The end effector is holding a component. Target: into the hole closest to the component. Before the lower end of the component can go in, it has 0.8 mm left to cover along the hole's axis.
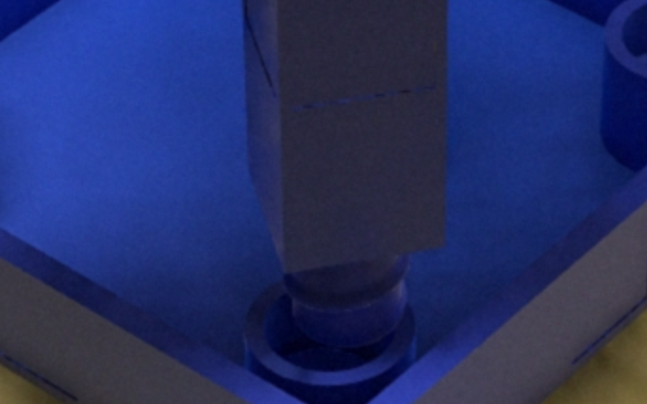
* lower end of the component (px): [347, 313]
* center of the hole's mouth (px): [329, 325]
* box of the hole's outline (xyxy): [263, 280, 396, 371]
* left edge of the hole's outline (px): [262, 327]
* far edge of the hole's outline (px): [329, 280]
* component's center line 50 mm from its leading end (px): [345, 99]
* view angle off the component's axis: 48.4°
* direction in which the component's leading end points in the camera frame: [-0.01, 0.75, 0.66]
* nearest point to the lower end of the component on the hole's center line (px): [329, 322]
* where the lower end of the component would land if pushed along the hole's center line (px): [347, 316]
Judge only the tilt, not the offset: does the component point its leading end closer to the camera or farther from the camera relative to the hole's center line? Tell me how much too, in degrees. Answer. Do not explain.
closer, 1.3°
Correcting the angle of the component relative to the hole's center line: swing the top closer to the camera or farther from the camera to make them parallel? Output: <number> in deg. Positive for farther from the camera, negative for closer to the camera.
-1.3
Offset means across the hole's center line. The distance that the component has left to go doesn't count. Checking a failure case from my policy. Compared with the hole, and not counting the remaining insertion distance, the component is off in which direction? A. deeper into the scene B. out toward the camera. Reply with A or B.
A
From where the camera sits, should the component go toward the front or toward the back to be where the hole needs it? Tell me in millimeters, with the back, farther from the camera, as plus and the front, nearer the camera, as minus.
-3 mm
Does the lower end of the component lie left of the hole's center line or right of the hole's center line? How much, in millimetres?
right, 3 mm
